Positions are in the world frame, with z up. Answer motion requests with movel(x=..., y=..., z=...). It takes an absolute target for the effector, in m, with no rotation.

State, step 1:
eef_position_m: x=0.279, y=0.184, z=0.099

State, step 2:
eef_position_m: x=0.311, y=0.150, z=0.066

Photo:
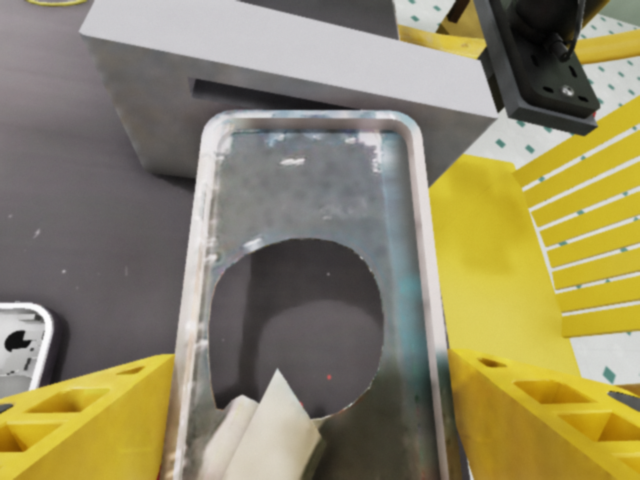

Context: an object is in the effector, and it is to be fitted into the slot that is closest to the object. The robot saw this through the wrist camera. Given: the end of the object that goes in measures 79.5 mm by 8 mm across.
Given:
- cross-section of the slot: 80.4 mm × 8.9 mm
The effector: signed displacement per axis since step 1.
x=0.032, y=-0.034, z=-0.033

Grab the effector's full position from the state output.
x=0.311, y=0.150, z=0.066
